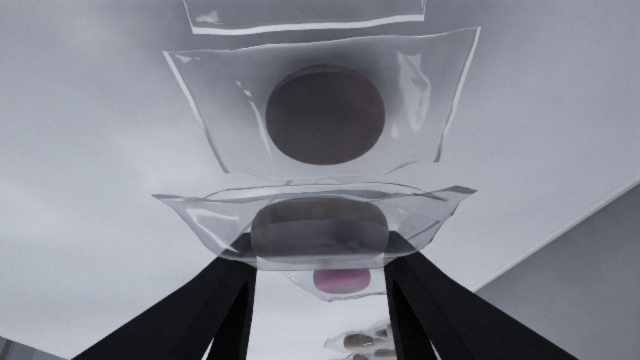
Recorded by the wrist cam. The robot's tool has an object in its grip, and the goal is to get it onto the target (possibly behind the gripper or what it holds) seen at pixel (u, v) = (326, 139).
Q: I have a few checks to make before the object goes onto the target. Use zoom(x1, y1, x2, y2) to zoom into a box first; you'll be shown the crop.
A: zoom(120, 0, 470, 350)
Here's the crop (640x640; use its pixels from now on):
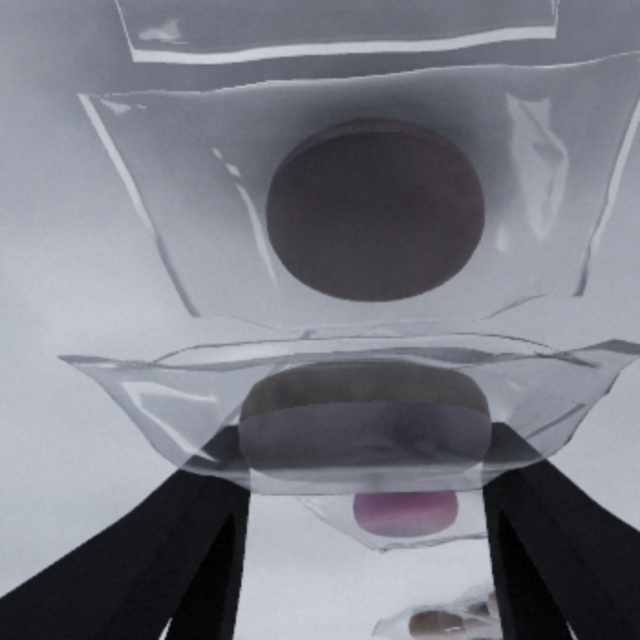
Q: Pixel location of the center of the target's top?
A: (377, 254)
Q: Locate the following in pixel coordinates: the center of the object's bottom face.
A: (363, 375)
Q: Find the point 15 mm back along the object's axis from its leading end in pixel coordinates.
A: (365, 463)
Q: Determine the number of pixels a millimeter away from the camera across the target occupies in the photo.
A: 3.6
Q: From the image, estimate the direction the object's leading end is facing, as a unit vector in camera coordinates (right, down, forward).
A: [-0.02, -0.95, 0.32]
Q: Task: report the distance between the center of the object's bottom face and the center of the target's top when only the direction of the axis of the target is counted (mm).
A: 22 mm
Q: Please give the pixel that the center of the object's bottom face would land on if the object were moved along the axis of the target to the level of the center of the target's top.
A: (360, 274)
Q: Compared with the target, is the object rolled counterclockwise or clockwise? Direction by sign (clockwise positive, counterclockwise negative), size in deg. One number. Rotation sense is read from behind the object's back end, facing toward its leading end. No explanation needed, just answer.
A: 2
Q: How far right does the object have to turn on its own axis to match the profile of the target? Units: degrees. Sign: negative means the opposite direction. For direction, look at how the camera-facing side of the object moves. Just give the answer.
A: -2
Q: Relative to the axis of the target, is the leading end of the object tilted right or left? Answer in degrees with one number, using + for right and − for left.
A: 0
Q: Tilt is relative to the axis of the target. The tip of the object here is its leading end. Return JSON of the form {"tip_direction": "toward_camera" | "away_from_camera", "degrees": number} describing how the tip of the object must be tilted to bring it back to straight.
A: {"tip_direction": "away_from_camera", "degrees": 16}
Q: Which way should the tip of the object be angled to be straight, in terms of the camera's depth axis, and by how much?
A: Away from the camera, 16°
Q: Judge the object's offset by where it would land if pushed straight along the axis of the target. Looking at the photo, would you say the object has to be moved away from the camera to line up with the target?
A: No
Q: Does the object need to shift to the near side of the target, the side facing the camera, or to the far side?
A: near
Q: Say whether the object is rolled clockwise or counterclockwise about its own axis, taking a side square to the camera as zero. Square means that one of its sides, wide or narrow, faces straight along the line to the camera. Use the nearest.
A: counterclockwise
